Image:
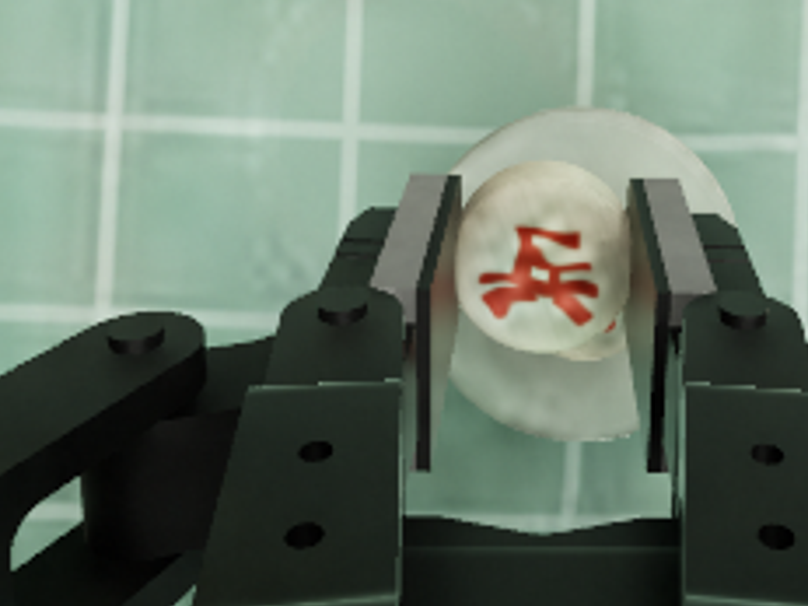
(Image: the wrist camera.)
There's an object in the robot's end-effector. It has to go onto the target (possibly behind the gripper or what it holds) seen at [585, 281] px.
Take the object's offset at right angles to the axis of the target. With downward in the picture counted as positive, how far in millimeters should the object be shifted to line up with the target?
+9 mm

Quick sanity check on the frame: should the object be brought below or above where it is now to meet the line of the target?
Below

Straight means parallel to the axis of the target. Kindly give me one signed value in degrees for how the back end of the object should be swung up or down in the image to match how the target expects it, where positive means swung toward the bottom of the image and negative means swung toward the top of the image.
-15.5°

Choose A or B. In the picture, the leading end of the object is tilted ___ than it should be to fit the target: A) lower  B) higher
B

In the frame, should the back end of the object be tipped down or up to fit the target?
up

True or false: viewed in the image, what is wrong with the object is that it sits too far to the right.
False

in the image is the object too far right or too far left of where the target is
too far left

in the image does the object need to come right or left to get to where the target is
right
